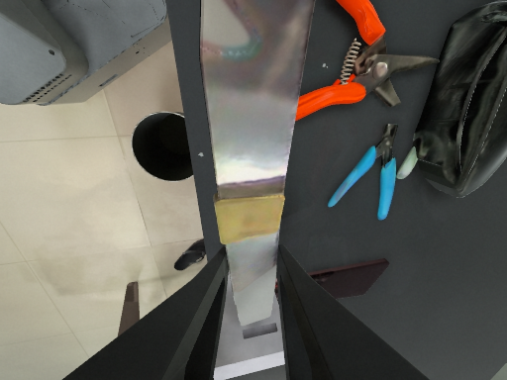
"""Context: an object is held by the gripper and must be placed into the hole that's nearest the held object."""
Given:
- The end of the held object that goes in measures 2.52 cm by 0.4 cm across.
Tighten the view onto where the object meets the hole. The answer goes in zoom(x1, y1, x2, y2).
zoom(180, 200, 360, 380)
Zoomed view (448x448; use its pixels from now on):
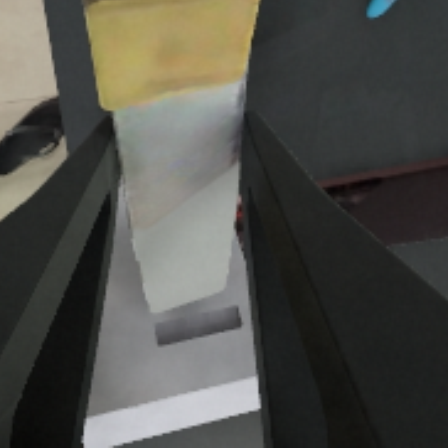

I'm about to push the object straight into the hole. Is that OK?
Not yet. Swing the object's back end 13.7 degrees away from the viewer, pivoting on its leading end. Roll it 5.1 degrees clockwise, as seen from its back end. Move the object 4 mm to the right. Then push it straight in.

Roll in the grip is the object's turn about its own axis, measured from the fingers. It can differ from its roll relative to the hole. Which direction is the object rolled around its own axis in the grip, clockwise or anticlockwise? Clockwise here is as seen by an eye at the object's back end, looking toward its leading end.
anticlockwise

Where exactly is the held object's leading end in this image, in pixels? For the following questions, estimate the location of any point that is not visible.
[185, 297]

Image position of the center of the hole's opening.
[198, 325]

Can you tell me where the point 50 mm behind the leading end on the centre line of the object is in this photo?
[184, 223]

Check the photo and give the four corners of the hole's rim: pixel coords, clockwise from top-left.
[154, 323], [237, 305], [243, 327], [157, 347]

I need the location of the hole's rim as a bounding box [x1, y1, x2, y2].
[154, 305, 243, 347]

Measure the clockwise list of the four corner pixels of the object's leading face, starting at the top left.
[149, 301], [216, 279], [220, 293], [152, 315]

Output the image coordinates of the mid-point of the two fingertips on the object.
[180, 136]

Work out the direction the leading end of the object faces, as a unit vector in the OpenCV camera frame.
[0.01, 0.77, 0.63]

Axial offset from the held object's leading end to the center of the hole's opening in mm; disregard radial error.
15 mm

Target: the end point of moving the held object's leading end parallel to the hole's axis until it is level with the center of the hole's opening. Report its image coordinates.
[187, 326]

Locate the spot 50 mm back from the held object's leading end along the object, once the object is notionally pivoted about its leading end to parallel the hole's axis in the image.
[175, 182]
